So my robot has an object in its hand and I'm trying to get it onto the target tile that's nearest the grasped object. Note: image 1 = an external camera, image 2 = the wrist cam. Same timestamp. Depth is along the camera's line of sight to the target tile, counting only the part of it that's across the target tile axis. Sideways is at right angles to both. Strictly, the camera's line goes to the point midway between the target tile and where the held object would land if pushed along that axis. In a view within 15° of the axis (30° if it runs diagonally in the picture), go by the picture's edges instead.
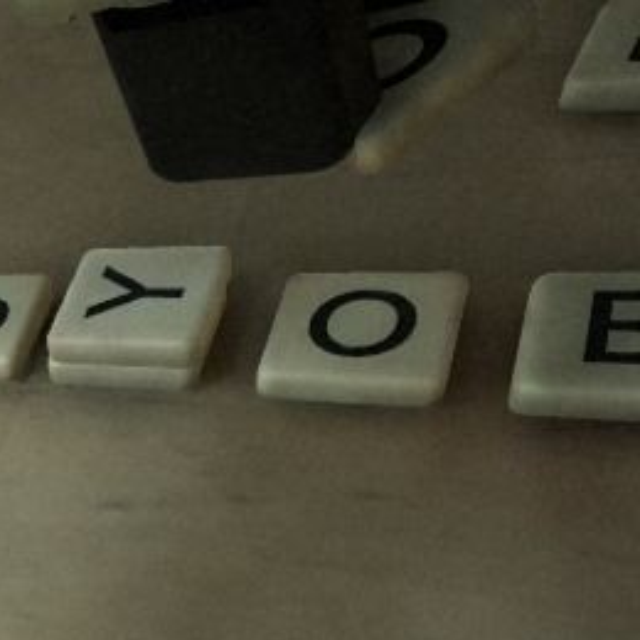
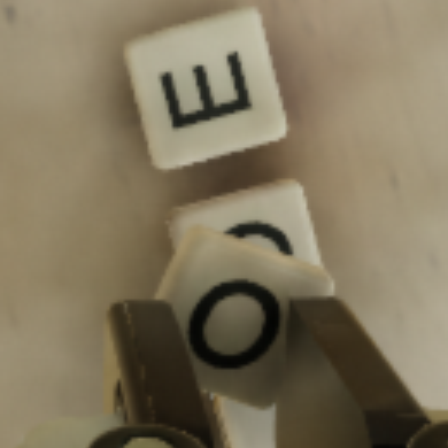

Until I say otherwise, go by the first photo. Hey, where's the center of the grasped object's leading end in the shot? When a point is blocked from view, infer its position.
(382, 96)
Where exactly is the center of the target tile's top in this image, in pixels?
(361, 321)
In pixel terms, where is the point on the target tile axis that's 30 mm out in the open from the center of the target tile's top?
(395, 89)
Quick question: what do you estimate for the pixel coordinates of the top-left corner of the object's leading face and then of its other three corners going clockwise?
(241, 148), (384, 23), (552, 34), (379, 179)
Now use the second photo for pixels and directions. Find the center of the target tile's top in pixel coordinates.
(249, 260)
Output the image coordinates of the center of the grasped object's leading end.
(227, 312)
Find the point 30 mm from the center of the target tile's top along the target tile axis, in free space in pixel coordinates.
(281, 292)
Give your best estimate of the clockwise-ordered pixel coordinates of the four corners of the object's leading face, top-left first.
(189, 219), (331, 269), (263, 400), (126, 354)
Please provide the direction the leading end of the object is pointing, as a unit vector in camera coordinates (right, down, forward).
[-0.02, -0.38, 0.93]
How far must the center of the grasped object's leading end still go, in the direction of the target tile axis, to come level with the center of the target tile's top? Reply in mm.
25.2 mm
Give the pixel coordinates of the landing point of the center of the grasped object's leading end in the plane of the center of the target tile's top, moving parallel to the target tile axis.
(208, 283)
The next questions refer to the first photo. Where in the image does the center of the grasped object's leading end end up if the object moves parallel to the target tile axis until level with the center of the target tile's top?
(356, 285)
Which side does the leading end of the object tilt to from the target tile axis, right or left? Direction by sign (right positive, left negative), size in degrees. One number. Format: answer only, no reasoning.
16
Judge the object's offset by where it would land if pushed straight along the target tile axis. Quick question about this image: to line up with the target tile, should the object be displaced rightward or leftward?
It should be displaced rightward.
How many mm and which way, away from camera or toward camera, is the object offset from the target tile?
6.5 mm away from the camera.
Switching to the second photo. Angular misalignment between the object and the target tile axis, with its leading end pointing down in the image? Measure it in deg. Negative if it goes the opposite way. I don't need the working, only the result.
-14
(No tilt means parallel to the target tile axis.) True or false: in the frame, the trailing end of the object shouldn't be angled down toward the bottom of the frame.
True
